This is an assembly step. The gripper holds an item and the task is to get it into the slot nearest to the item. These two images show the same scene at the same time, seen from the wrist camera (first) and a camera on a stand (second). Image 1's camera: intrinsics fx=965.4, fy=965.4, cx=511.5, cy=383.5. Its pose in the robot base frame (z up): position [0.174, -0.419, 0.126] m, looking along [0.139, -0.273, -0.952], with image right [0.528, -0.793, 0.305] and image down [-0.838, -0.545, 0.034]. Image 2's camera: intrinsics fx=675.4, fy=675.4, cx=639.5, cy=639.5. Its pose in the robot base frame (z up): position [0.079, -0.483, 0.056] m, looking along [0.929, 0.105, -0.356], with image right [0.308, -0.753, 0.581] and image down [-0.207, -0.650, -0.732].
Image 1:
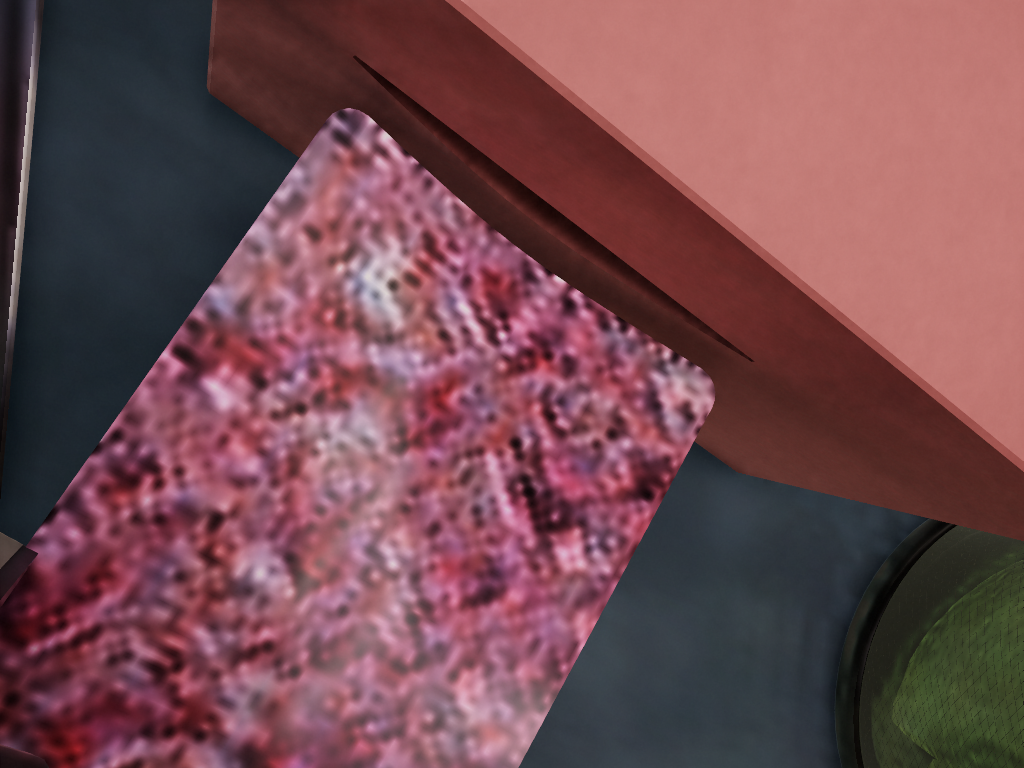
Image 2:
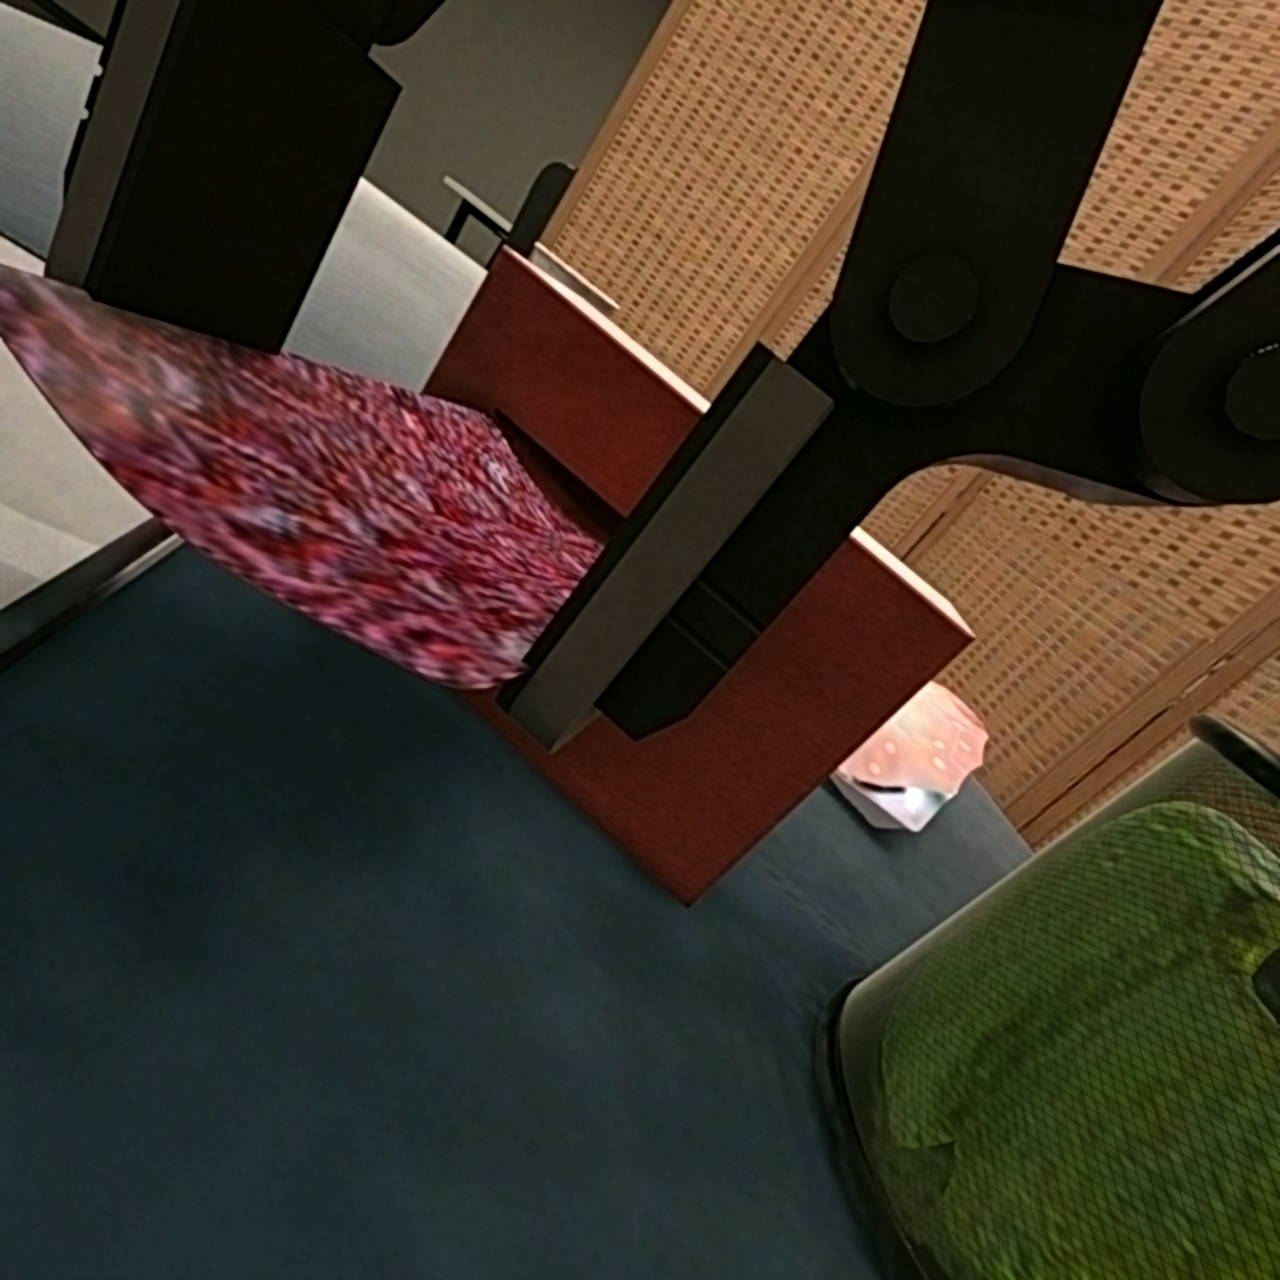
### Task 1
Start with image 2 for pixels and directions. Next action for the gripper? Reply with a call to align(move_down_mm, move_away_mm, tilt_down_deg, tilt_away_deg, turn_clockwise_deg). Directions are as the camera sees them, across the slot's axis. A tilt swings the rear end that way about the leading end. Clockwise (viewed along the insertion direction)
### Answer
align(-0.2, -0.2, 3, 3, 0)
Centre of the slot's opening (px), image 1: (556, 224)
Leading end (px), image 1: (538, 252)
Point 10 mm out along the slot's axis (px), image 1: (510, 294)
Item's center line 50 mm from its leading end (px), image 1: (302, 635)
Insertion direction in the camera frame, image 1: [0.53, -0.84, 0.14]
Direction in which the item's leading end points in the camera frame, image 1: [0.50, -0.84, 0.21]
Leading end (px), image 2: (580, 516)
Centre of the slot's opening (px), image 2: (588, 514)
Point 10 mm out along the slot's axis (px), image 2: (569, 516)
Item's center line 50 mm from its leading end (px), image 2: (445, 507)
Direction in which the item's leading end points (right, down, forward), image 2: [0.26, -0.15, 0.95]
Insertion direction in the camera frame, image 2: [0.31, -0.21, 0.93]
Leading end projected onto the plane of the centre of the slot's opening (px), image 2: (588, 515)
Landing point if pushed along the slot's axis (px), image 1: (555, 224)
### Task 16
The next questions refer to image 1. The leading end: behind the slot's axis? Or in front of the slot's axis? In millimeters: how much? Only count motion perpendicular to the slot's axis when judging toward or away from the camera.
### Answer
Behind, 0.3 mm
